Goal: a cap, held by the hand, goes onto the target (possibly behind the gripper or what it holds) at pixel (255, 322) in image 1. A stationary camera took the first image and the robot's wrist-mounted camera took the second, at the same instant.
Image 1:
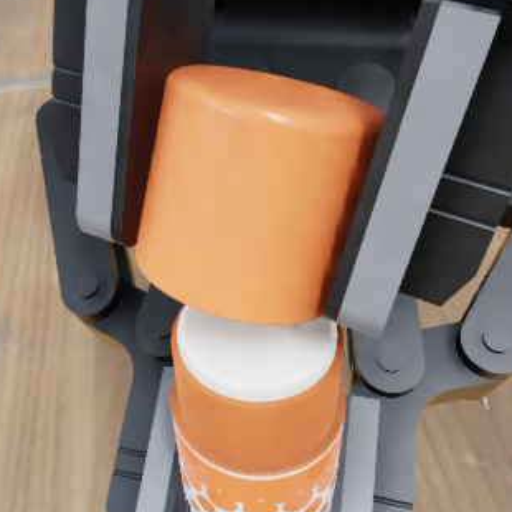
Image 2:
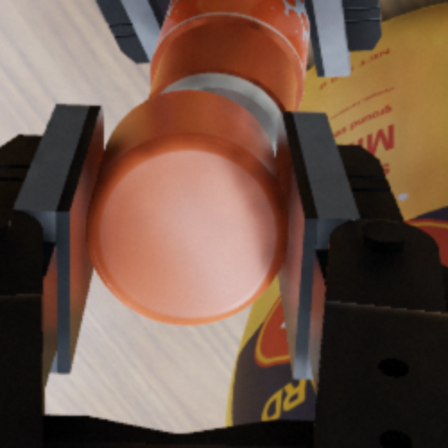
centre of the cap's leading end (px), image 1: (235, 269)
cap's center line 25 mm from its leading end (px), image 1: (280, 86)
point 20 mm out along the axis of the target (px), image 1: (252, 211)
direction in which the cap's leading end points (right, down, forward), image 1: [-0.19, 0.91, 0.36]
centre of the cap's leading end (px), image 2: (189, 174)
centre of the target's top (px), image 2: (214, 139)
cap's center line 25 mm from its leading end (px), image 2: (187, 236)
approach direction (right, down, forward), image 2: [0.12, -0.52, 0.85]
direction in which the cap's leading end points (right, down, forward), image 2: [-0.03, -0.19, 0.98]
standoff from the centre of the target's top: 9 mm
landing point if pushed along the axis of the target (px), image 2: (198, 138)
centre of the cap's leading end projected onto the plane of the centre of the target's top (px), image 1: (237, 317)

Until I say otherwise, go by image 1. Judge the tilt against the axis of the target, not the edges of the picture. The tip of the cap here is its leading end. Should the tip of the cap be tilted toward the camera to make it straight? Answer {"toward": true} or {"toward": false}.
{"toward": false}

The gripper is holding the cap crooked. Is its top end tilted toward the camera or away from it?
away

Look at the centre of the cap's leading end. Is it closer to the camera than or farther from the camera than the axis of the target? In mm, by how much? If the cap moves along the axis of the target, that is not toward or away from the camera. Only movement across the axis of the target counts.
farther, 1 mm

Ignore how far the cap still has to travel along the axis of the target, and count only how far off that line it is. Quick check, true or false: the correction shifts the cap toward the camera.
True

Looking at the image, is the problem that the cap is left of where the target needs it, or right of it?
It's left of it.
